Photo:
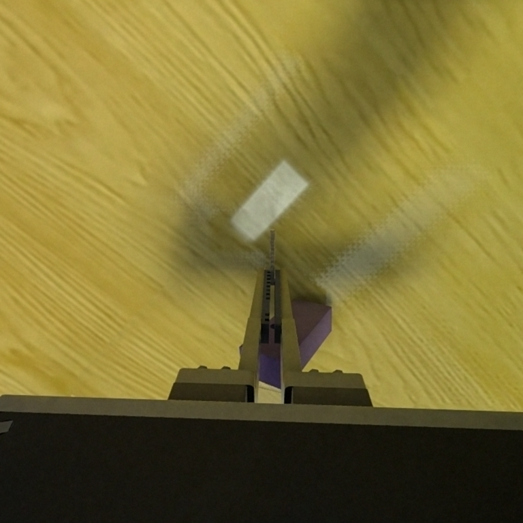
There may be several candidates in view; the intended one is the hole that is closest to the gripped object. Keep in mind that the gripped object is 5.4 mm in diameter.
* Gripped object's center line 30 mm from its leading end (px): (272, 239)
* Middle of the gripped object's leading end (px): (271, 284)
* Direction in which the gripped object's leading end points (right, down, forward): [0.01, 0.90, 0.43]
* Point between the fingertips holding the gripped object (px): (272, 277)
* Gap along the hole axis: 28.0 mm
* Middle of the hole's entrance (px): (274, 326)
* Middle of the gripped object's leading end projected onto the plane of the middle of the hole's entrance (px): (274, 323)
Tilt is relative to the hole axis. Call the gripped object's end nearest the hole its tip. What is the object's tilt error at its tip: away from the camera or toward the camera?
The tip is off by 7° away from the camera.
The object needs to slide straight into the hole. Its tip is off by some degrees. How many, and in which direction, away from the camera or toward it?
7 degrees, away from the camera.
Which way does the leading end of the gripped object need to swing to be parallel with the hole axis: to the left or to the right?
Right
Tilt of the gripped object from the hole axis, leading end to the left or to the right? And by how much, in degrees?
Left, 4 deg
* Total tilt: 8 deg
